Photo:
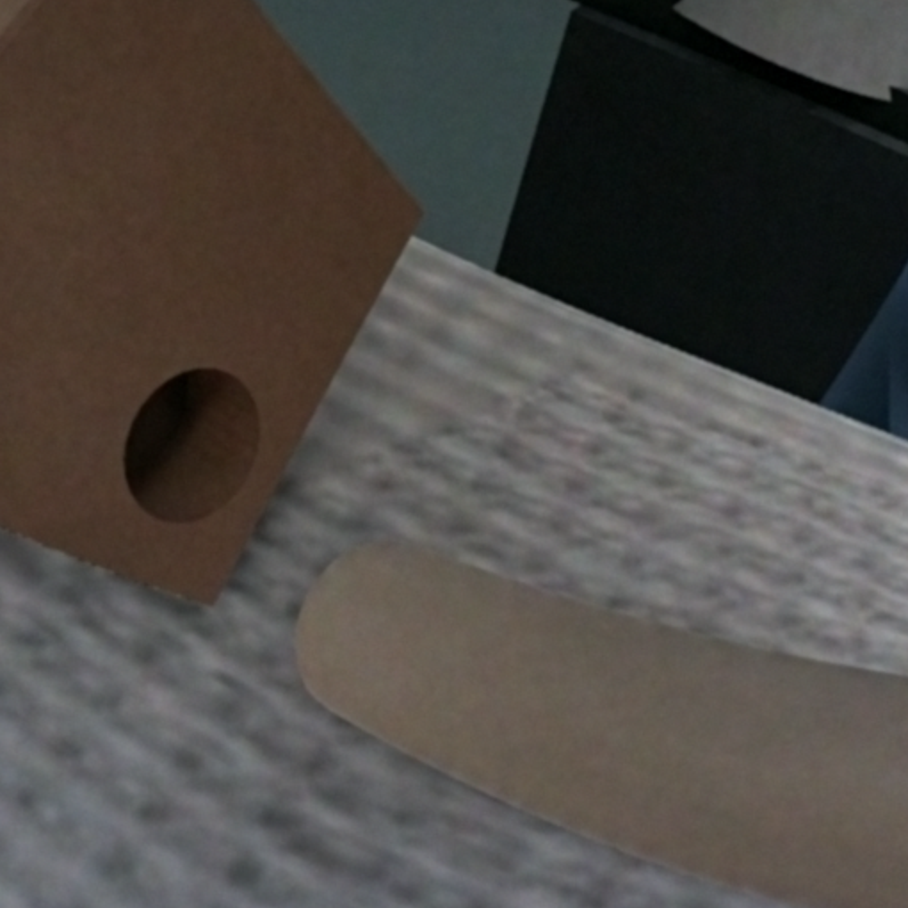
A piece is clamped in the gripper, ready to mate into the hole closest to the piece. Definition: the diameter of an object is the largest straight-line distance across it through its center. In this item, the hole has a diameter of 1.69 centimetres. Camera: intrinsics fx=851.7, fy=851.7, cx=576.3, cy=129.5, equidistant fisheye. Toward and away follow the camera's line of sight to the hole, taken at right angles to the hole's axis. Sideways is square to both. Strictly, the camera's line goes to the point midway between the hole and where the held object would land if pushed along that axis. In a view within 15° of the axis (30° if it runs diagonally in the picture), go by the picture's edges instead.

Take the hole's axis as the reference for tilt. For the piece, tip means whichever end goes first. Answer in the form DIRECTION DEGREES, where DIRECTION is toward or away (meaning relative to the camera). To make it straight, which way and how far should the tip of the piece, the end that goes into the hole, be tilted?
toward 8
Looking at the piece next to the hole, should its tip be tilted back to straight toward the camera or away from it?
Its tip should be tilted back toward the camera.
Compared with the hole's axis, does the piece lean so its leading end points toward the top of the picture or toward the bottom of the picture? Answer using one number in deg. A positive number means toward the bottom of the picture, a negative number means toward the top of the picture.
4
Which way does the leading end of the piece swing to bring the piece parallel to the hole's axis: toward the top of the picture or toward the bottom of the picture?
up
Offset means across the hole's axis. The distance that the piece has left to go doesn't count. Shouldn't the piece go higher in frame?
Yes
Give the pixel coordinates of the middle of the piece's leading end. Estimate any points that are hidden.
[356, 619]
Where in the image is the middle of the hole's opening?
[195, 447]
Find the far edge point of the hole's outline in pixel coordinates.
[244, 482]
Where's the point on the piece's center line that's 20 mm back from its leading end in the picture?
[566, 709]
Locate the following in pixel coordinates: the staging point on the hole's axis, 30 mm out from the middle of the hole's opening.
[428, 581]
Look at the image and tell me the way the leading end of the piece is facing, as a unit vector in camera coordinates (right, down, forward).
[-0.84, 0.02, 0.54]
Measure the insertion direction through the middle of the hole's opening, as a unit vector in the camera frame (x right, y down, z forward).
[-0.86, -0.12, 0.50]
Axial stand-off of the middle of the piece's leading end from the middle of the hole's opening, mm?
25.3 mm
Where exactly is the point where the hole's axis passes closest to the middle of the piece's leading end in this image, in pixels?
[382, 557]
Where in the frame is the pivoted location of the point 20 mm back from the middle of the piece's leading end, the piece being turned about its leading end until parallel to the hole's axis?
[572, 731]
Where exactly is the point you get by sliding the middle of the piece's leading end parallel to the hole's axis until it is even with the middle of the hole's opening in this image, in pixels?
[173, 498]
